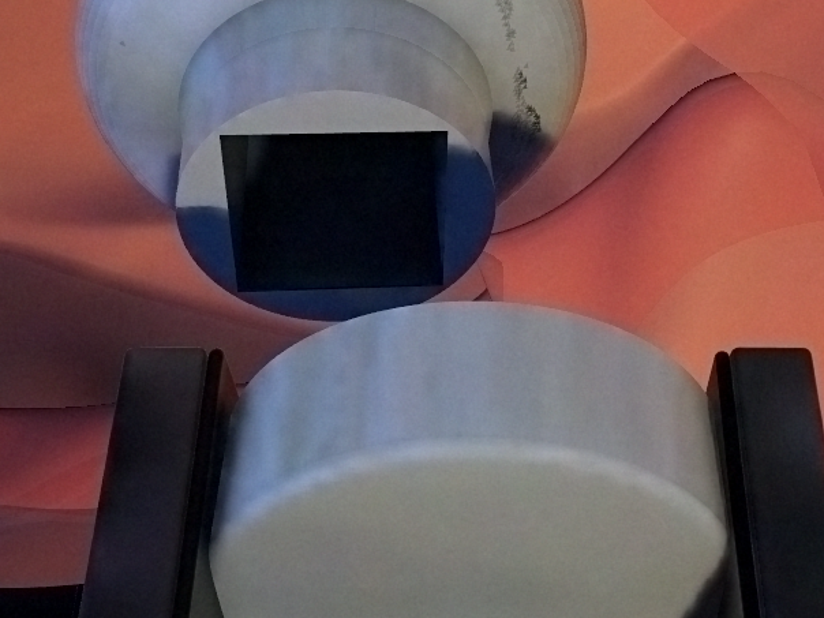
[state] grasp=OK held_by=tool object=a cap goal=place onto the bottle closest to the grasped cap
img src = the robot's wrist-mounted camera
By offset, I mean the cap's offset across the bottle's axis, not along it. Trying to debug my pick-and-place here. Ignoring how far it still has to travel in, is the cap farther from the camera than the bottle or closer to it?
Closer
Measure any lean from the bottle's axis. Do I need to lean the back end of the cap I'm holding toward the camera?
Yes.
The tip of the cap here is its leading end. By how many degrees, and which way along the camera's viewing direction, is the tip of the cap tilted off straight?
3° toward the camera
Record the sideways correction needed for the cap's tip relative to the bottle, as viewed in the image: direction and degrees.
Left, 5°
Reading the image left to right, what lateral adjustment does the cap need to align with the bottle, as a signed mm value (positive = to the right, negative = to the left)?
-11 mm
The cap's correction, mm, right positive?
-11 mm
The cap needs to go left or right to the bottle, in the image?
Left
